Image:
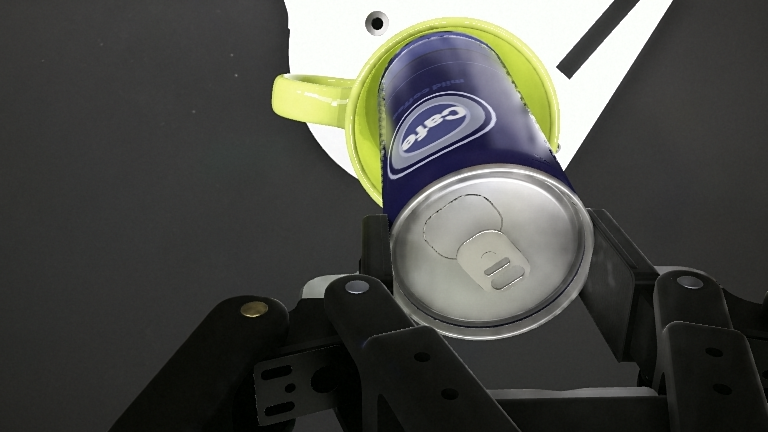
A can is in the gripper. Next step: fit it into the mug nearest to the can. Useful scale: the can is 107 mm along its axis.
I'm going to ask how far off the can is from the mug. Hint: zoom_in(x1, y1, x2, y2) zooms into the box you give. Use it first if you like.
zoom_in(230, 0, 590, 360)
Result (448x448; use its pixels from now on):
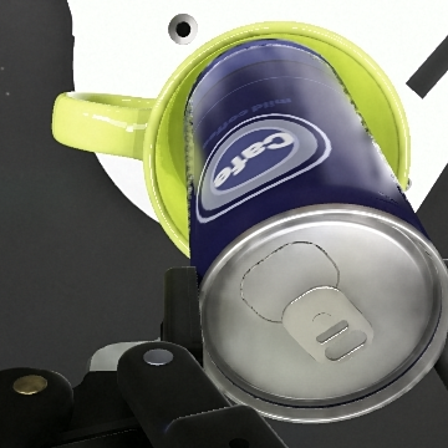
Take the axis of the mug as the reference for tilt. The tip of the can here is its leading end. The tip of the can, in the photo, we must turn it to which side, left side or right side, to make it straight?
right
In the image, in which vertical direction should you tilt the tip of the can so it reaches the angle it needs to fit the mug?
Down
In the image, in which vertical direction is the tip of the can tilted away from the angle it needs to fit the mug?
Up
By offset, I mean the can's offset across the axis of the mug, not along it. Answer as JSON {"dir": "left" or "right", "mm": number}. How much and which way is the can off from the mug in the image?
{"dir": "left", "mm": 4}
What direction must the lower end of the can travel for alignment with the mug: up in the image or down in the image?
Down
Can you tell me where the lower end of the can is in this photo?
(265, 119)
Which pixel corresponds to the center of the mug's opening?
(276, 160)
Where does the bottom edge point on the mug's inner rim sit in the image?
(273, 280)
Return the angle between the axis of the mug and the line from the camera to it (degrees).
9°
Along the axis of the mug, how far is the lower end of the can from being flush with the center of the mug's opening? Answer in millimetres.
Unclear from nearly end-on: about 0 to 17 mm. A look from the side would help.
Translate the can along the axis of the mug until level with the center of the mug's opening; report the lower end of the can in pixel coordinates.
(263, 117)
